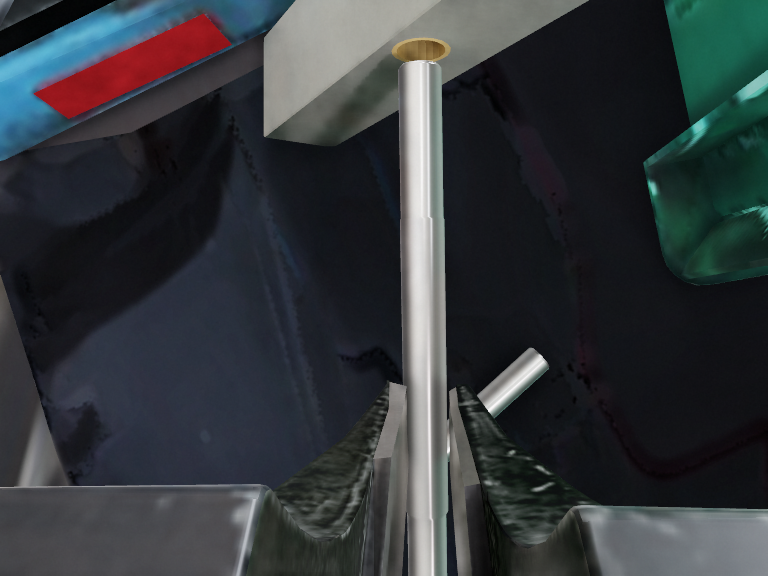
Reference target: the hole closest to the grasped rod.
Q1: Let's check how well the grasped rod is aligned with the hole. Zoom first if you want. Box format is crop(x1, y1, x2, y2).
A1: crop(260, 0, 530, 270)
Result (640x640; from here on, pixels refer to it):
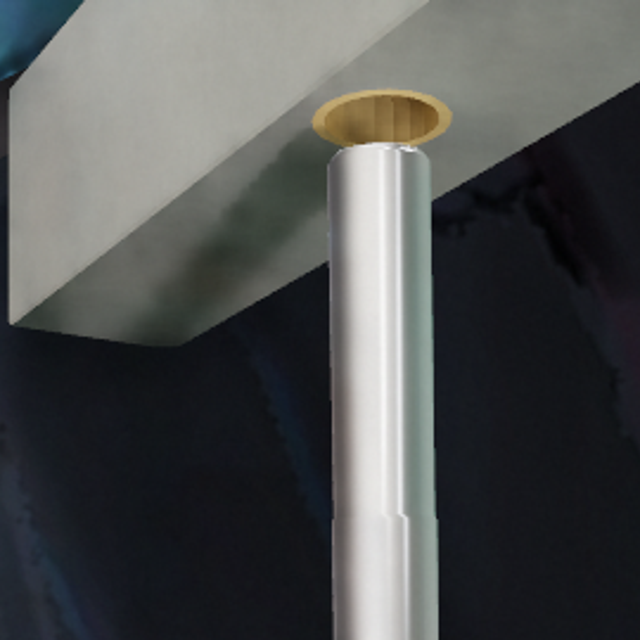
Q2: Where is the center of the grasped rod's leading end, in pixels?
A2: [378, 155]
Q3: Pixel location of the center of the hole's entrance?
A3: [381, 121]
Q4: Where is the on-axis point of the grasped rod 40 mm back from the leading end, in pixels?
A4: [385, 570]
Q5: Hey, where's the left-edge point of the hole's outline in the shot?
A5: [323, 123]
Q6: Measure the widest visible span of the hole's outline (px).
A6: 115 px
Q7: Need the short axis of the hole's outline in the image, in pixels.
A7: 50 px
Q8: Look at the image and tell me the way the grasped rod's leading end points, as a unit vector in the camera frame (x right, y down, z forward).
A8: [-0.02, -1.00, -0.06]
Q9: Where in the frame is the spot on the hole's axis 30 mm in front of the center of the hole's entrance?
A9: [385, 420]
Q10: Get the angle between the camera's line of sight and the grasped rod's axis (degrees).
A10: 74°
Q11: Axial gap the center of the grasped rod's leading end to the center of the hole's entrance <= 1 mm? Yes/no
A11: no
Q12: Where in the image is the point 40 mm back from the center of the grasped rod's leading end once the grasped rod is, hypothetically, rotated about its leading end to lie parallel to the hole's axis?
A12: [383, 566]
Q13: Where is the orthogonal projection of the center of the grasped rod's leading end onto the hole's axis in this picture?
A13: [382, 169]
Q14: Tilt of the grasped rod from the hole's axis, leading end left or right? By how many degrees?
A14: 0°
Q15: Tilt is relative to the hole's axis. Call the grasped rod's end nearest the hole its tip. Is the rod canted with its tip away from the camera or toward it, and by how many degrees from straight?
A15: Tip toward the camera, 7°
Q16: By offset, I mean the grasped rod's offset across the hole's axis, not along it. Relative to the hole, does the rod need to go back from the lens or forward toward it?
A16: Back from the lens, 3 mm.
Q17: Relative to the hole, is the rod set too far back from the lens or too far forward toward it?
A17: Too far forward toward the lens, 3 mm.
